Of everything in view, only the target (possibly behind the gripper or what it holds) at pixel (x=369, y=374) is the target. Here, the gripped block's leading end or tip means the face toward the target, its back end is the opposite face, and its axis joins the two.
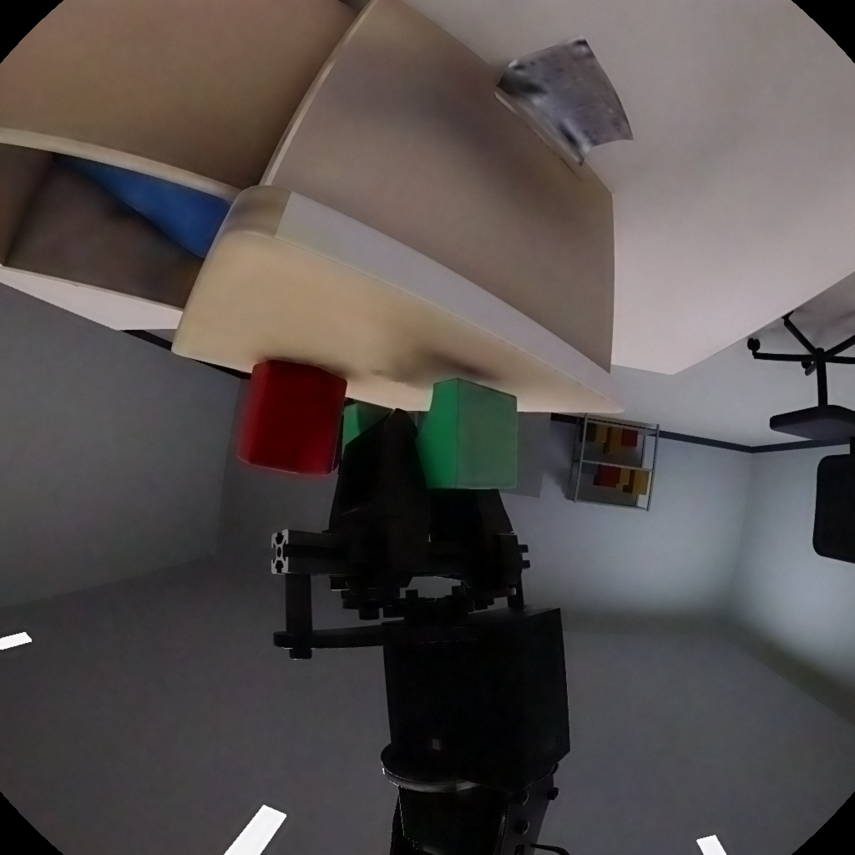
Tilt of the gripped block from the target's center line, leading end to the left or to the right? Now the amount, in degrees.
left, 7 degrees

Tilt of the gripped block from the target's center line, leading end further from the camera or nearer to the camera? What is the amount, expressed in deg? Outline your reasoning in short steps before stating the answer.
If it were straight, the gripped block would be seen about 81° from end-on
It's seen about 77° from end-on
Its back end leans 81 - 77 = 4° nearer to the camera, so its leading end points further from the camera
=> further, 4 degrees

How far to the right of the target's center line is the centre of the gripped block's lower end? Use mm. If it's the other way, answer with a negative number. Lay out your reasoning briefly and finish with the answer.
Leading end at [423, 400], target at [369, 374]
Gap along the axis ≈ 9.2 mm
Pushed straight on, it lands at [427, 374]
Its miss has a component of 57.3 px to the right
Scale that way ≈ 2.67 px/mm
Offset = 57.3 / 2.67 = 21.5 mm
=> 21.5

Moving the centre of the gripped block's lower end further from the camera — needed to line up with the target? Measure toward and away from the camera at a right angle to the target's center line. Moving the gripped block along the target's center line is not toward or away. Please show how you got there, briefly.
Leading end at [423, 400], target at [369, 374]
Gap along the axis ≈ 9.2 mm
Pushed straight on, it lands at [427, 374]
Its miss has a component of 9.9 px nearer to the camera
Scale that way ≈ 0.54 px/mm
Offset = 9.9 / 0.54 = 18.3 mm
=> yes

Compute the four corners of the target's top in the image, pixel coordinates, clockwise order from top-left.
[227, 213], [631, 415], [400, 411], [169, 353]

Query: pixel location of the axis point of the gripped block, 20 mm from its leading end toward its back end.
[422, 457]

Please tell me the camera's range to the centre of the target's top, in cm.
15.5 cm

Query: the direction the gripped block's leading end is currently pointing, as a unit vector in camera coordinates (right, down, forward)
[0.02, -0.99, 0.15]

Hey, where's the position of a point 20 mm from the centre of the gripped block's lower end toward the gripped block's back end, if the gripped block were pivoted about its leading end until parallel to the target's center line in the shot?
[414, 457]

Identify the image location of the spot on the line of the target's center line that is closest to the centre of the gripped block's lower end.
[365, 397]
